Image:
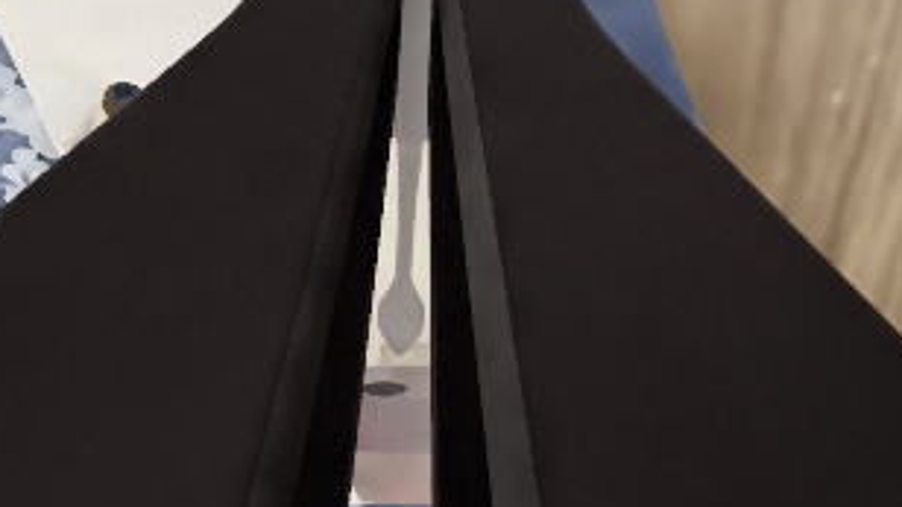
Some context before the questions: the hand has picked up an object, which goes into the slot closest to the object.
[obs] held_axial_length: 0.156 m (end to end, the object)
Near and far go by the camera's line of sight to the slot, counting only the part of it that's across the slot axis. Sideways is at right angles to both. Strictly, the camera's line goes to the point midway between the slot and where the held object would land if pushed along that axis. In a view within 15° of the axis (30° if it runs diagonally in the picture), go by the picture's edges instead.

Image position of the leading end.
[399, 356]
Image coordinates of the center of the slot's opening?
[383, 389]
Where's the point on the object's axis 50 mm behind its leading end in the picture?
[410, 129]
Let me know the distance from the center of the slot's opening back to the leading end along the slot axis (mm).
3.2 mm
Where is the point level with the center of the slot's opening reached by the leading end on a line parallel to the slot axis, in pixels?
[401, 364]
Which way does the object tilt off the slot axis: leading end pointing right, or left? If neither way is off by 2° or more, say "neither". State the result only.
left
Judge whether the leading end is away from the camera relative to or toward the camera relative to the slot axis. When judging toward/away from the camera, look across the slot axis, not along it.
away
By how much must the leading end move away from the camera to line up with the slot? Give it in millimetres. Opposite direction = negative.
-2.3
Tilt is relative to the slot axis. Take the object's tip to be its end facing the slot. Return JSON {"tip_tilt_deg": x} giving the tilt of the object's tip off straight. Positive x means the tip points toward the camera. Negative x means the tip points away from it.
{"tip_tilt_deg": 4}
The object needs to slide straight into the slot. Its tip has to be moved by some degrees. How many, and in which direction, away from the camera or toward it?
4 degrees, away from the camera.
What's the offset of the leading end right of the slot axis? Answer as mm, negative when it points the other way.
4.3
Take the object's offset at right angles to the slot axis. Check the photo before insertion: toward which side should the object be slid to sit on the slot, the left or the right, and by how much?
The left, 4.3 mm
